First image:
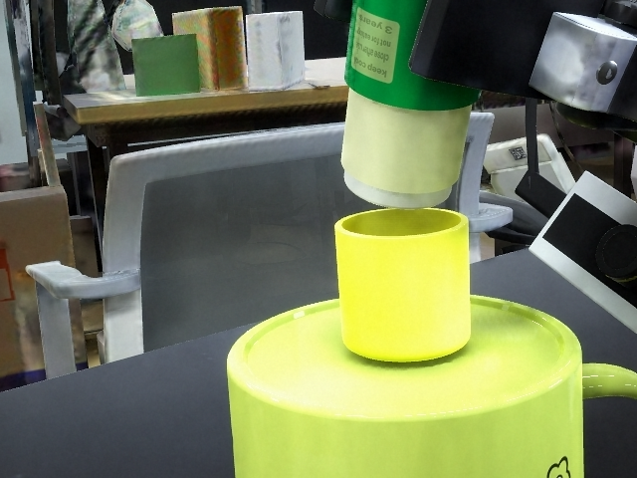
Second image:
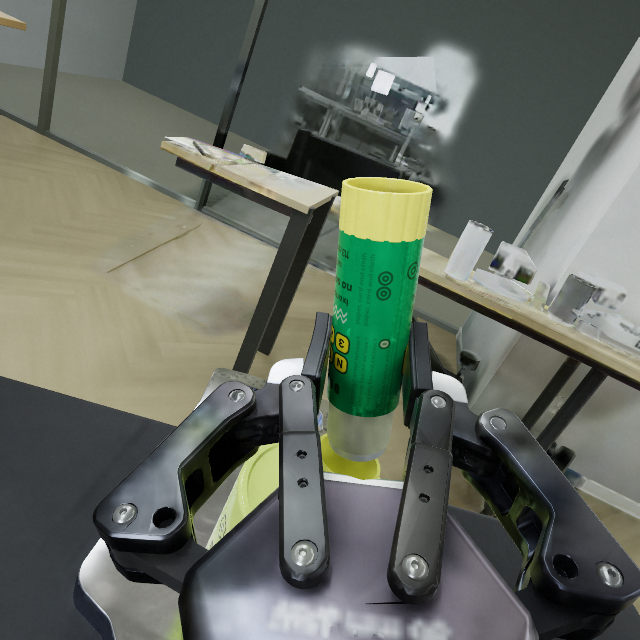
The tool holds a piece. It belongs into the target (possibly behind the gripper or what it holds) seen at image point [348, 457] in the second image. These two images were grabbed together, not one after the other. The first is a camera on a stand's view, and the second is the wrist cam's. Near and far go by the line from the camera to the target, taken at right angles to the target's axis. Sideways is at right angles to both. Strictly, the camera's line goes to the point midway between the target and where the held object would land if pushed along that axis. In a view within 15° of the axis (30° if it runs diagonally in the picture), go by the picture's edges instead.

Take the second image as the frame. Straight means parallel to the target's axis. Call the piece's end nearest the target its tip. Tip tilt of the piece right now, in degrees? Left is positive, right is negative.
-17.7°
